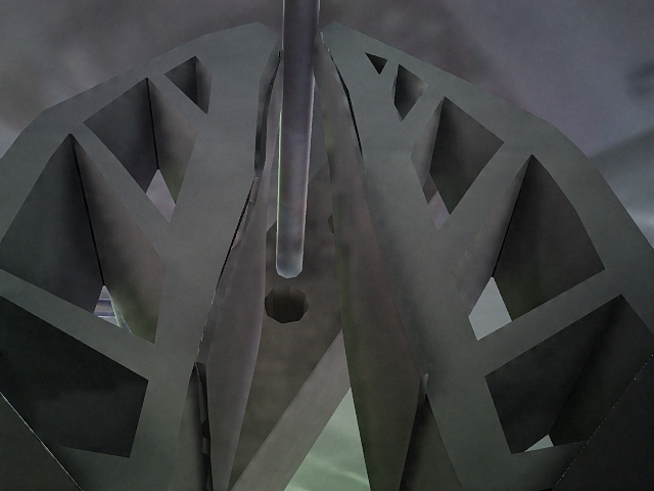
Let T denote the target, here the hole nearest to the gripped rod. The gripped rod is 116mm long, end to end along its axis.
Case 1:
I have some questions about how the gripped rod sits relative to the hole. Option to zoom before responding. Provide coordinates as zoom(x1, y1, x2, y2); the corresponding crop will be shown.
zoom(150, 120, 430, 400)
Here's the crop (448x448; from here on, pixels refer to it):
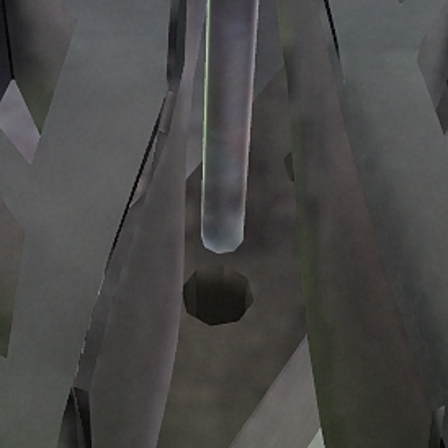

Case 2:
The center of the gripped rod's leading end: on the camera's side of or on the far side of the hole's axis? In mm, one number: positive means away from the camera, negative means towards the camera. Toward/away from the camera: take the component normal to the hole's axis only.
6.8

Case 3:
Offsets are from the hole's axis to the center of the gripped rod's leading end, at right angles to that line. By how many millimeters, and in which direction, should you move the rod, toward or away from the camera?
6.8 mm toward the camera

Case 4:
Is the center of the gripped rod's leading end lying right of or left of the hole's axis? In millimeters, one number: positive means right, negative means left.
0.2

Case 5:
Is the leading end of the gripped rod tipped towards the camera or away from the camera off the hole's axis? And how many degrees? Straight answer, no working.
7 deg towards

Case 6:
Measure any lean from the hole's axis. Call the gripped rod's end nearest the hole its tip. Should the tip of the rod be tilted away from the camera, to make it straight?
Yes

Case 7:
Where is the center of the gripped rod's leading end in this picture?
(221, 237)

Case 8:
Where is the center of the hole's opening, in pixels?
(217, 294)

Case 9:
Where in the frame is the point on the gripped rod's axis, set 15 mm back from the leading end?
(226, 142)

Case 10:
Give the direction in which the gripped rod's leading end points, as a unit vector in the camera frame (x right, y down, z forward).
[-0.07, 0.69, 0.72]

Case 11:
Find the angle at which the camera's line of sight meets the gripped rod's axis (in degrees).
42

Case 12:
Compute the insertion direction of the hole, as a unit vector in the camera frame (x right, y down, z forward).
[-0.07, 0.60, 0.80]

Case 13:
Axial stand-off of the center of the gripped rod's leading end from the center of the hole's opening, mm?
1.3 mm

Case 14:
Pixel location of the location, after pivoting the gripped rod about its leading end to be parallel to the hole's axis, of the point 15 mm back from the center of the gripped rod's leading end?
(225, 154)

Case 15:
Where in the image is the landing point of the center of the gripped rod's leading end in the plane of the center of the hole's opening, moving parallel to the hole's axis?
(221, 244)
